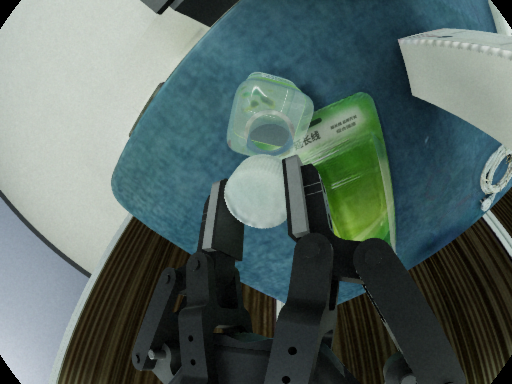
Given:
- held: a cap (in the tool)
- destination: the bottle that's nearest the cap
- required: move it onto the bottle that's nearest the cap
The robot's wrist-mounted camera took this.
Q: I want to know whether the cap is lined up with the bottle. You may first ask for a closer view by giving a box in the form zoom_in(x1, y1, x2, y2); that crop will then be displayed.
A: zoom_in(200, 90, 360, 250)
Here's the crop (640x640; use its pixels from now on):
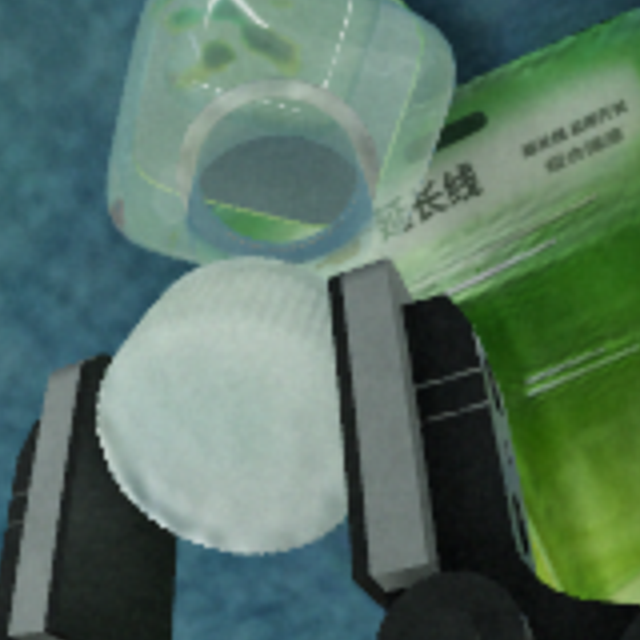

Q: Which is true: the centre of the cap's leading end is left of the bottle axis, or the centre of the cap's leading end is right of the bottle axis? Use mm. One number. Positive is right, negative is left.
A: -3.0

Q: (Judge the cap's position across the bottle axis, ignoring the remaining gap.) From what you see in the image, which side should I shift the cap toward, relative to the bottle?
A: The right

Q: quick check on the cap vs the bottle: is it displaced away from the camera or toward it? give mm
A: away from the camera, 13.3 mm

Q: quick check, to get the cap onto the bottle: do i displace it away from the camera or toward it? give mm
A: toward the camera, 13.3 mm

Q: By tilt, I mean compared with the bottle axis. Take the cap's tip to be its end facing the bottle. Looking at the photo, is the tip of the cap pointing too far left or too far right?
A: It's pointing too far right.

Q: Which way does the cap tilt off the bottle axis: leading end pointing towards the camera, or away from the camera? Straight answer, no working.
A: away
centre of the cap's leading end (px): (259, 374)
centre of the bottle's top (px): (278, 176)
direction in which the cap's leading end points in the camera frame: [0.23, -0.50, 0.84]
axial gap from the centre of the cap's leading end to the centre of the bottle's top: 36.2 mm
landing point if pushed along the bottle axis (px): (260, 252)
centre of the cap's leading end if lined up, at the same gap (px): (282, 281)
